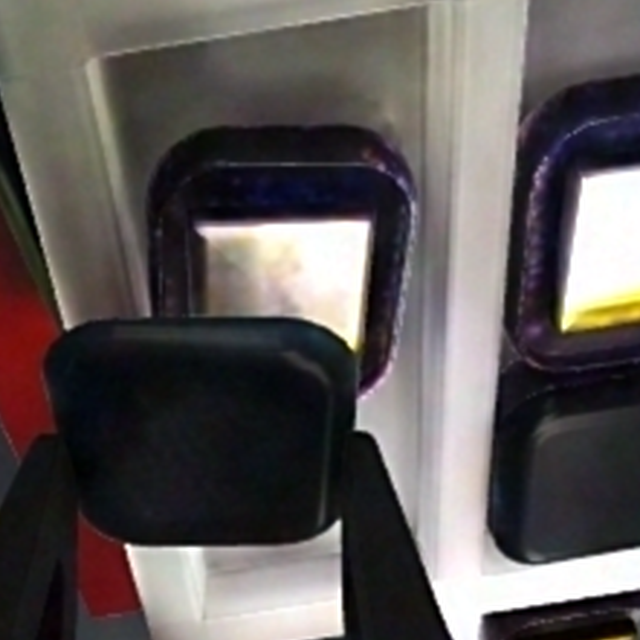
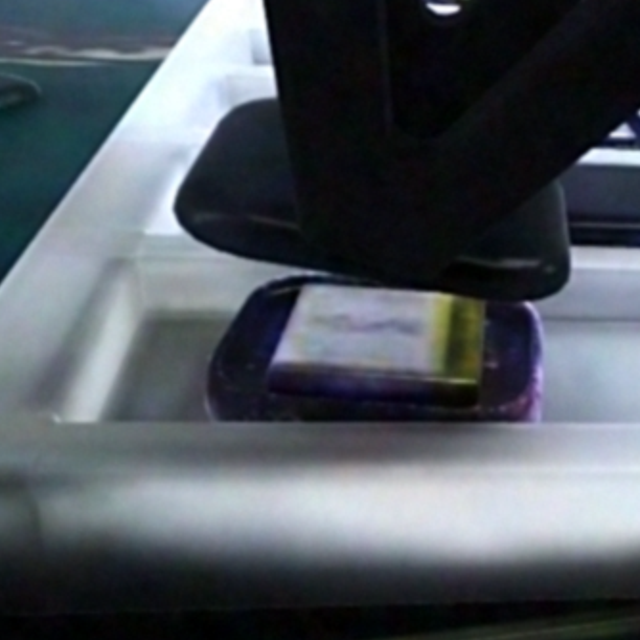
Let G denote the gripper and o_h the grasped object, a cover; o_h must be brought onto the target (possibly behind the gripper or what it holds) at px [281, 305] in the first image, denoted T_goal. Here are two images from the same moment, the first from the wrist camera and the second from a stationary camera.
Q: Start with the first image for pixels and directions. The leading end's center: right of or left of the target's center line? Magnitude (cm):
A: 1.31 cm left
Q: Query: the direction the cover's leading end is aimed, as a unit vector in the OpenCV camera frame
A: [0.00, -0.81, 0.59]
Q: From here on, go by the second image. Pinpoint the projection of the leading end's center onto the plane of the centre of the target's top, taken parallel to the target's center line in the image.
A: (382, 374)
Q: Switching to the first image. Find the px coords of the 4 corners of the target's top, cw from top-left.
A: (186, 224), (378, 214), (362, 374), (194, 386)
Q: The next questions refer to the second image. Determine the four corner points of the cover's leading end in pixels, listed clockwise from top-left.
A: (233, 100), (558, 166), (576, 318), (147, 242)
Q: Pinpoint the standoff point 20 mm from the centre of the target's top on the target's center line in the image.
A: (389, 203)
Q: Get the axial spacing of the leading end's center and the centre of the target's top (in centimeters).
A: 2.61
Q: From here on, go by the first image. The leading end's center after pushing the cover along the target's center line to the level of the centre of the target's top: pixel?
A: (193, 317)
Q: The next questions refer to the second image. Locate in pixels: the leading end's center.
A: (387, 198)
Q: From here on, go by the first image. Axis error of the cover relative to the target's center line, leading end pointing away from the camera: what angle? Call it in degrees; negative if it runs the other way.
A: -7.2
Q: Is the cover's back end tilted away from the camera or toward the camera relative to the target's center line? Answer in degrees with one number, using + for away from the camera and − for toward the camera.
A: +7.2
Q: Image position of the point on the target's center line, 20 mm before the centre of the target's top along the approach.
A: (299, 395)
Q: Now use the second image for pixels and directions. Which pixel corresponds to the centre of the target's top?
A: (385, 326)
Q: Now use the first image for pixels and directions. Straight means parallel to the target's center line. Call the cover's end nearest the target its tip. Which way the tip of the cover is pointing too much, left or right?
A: It points too much to the right.
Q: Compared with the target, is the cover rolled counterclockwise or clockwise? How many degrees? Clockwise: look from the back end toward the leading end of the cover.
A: 1.7° counterclockwise
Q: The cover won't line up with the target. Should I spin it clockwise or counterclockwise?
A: Spin it 1.7° clockwise.
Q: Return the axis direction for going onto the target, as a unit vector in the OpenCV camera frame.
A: [-0.11, -0.72, 0.69]
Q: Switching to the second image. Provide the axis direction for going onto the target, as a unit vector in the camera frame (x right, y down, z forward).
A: [-0.11, 0.90, 0.43]
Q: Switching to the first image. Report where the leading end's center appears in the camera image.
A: (206, 440)
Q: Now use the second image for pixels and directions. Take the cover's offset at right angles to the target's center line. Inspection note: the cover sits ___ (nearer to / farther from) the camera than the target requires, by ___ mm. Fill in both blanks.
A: Nearer to, 13.1 mm
